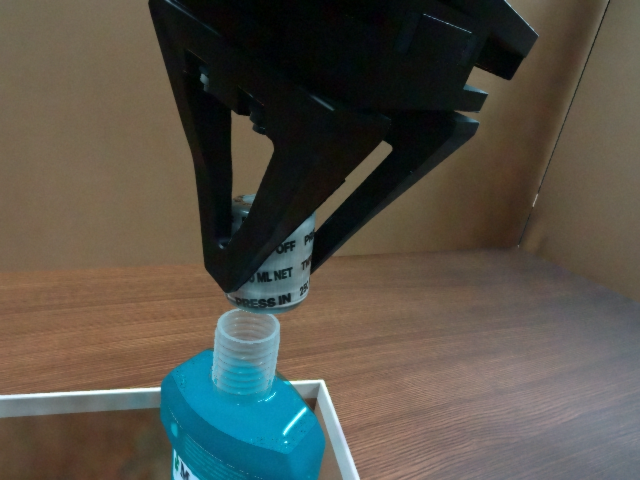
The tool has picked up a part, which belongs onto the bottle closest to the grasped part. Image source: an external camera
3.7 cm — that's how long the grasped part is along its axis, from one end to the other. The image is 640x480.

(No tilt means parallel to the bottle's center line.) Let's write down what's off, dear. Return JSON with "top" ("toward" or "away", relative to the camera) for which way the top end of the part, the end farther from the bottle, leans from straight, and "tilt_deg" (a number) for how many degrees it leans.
{"top": "away", "tilt_deg": 3}

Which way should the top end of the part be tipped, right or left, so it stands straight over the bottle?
It should be tipped right.

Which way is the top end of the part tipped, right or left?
It's tipped left.

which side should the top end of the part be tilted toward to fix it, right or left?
right

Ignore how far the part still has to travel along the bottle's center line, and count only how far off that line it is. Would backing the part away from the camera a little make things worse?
Yes

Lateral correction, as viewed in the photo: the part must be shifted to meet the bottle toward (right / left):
Left

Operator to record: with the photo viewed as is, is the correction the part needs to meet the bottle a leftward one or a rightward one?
Leftward

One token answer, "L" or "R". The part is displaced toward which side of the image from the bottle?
R
